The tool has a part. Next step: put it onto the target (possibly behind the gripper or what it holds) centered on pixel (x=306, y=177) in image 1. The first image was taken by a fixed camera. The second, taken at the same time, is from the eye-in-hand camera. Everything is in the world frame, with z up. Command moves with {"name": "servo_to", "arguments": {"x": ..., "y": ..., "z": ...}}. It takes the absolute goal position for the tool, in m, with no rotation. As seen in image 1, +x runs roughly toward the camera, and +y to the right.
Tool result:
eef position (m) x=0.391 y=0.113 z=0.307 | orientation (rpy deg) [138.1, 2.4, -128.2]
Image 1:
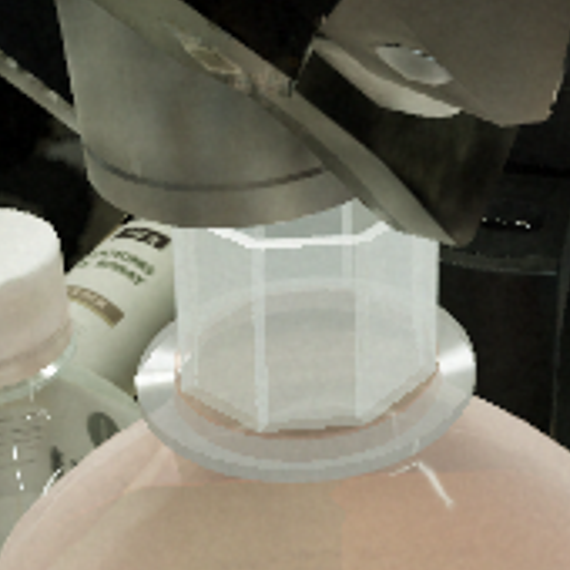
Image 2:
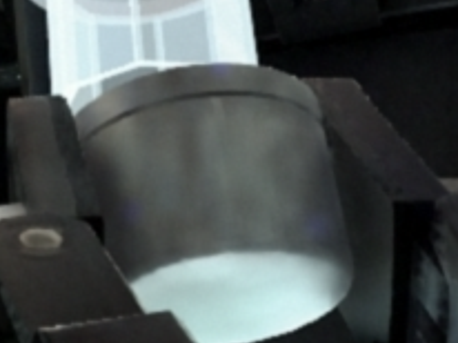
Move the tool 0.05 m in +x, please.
{"name": "servo_to", "arguments": {"x": 0.441, "y": 0.113, "z": 0.307}}

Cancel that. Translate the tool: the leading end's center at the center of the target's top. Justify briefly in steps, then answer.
Now at x=0.391 y=0.113 z=0.307
Move by x=0.000 y=0.004 z=-0.004
x: 0.391 + 0.000 = 0.391
y: 0.113 + 0.004 = 0.117
z: 0.307 - 0.004 = 0.303
Answer: {"name": "servo_to", "arguments": {"x": 0.391, "y": 0.117, "z": 0.303}}
